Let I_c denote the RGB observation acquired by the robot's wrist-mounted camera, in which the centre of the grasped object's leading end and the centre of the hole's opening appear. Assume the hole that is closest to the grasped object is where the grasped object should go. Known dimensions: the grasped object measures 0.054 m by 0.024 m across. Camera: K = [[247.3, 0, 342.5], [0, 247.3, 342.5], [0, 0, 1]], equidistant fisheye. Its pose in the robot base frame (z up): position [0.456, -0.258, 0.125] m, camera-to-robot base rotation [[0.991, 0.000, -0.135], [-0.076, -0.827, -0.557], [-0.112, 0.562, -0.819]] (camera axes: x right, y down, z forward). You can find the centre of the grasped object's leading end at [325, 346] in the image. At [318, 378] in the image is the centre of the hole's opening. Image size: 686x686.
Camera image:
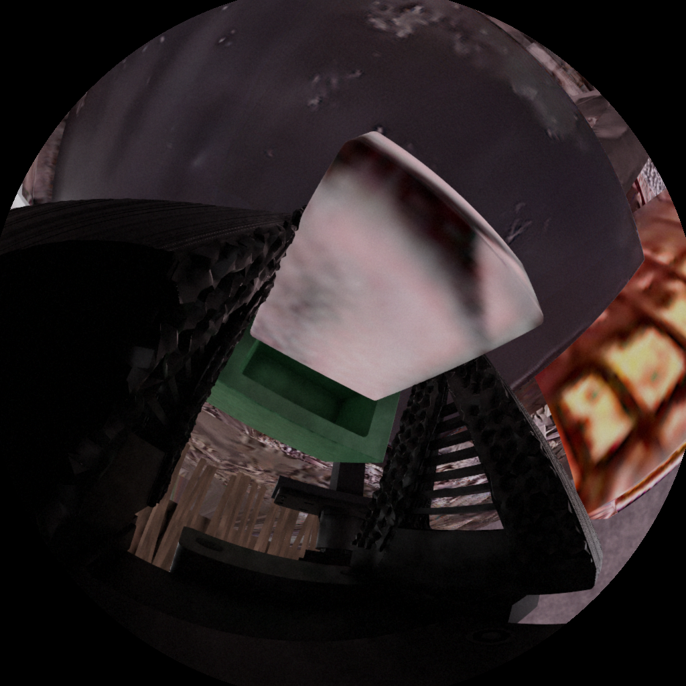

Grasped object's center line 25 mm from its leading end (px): [360, 313]
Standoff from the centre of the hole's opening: 10 mm
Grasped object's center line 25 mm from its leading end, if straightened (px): [359, 314]

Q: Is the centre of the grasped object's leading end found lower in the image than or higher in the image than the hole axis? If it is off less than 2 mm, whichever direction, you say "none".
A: Higher

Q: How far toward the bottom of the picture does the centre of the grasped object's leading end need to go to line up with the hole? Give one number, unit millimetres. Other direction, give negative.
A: +10

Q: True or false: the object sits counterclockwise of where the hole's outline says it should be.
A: True.

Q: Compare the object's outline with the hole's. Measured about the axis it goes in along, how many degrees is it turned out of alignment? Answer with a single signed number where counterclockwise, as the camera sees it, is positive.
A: +3 degrees

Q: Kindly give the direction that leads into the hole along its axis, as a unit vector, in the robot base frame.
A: [-0.57, -0.73, -0.37]

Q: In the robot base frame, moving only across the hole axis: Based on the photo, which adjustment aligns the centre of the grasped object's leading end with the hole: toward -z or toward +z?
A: +z

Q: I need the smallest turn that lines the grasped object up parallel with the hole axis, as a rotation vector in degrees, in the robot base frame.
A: [1, -1, 1]

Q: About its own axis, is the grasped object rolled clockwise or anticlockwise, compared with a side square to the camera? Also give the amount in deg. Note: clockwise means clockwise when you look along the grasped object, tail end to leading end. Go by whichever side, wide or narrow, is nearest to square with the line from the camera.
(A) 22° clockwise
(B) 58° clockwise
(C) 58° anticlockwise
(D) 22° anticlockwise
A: D

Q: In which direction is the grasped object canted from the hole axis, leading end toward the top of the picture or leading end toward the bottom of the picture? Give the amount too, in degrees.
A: 1° down
